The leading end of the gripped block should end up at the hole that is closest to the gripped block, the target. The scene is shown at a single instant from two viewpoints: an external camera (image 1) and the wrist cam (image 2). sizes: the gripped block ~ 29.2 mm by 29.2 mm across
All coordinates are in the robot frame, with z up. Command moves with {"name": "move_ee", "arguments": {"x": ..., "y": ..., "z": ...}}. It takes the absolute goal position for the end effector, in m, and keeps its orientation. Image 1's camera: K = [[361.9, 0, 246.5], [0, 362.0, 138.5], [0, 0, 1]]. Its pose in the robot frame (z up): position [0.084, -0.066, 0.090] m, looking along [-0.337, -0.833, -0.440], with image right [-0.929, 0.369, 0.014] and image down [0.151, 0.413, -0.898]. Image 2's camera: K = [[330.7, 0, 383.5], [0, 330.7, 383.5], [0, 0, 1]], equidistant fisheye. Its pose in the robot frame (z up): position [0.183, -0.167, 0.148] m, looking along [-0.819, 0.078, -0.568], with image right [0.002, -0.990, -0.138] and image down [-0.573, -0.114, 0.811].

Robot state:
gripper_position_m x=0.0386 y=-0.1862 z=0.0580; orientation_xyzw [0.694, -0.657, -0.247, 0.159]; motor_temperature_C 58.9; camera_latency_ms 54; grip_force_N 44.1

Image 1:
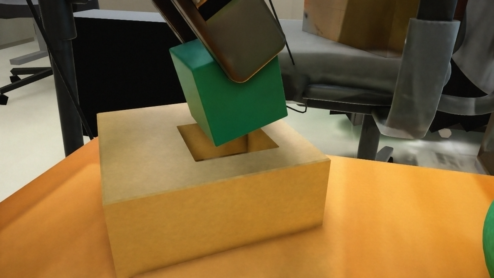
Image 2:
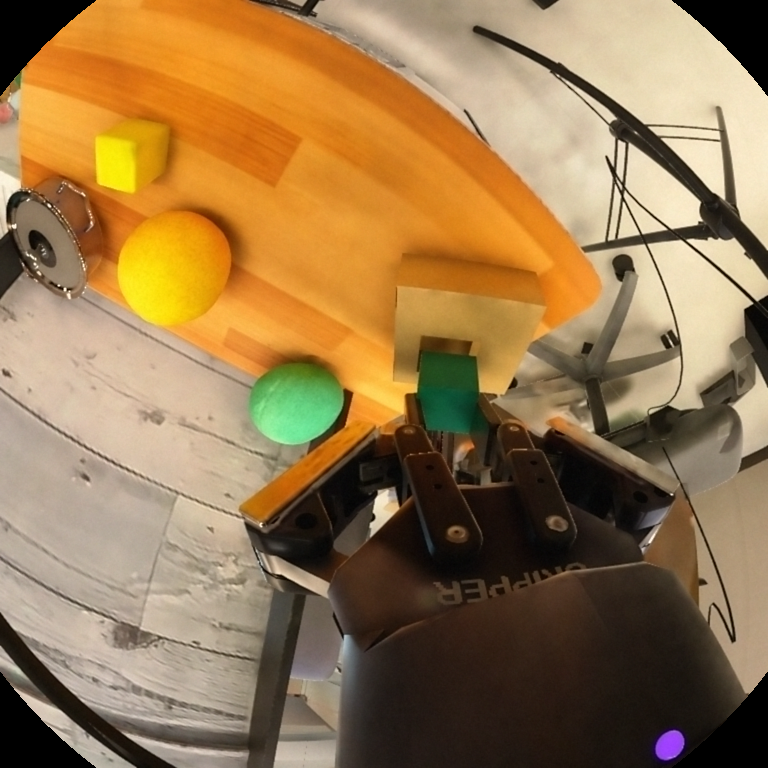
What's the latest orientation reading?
[0.694, -0.657, -0.247, 0.159]
